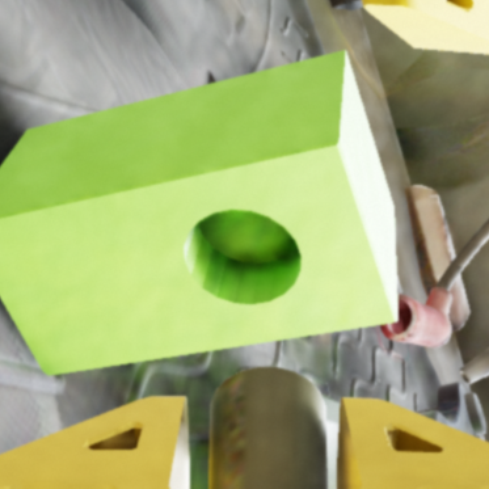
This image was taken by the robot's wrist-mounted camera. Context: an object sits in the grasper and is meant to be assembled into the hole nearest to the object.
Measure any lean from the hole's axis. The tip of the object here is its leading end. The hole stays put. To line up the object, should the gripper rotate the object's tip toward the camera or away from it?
Rotate the tip 3° toward the camera.
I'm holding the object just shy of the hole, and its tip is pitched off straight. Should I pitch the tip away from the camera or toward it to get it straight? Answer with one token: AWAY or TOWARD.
TOWARD
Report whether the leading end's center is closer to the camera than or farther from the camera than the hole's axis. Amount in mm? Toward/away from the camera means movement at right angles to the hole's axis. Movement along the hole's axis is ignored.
closer, 6 mm
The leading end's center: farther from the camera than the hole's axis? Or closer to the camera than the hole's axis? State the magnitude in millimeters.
closer, 6 mm
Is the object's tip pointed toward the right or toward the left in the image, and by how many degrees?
Toward the left, 6°
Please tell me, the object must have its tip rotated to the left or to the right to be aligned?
To the right.
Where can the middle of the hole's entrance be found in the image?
[242, 258]
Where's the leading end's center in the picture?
[267, 408]
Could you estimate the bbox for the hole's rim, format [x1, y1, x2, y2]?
[184, 210, 300, 304]
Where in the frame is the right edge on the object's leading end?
[324, 415]
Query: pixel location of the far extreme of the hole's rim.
[234, 303]
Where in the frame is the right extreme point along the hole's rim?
[300, 270]
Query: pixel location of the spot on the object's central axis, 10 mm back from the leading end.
[268, 477]
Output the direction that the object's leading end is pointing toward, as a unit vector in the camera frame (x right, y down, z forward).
[0.03, -0.44, 0.89]
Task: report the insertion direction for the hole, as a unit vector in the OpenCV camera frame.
[0.15, -0.47, 0.87]
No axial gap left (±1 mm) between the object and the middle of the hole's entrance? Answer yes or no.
no
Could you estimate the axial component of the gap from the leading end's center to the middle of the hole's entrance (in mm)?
35 mm
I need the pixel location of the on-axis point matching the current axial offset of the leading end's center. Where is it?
[203, 431]
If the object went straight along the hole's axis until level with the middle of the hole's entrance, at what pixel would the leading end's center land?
[292, 235]
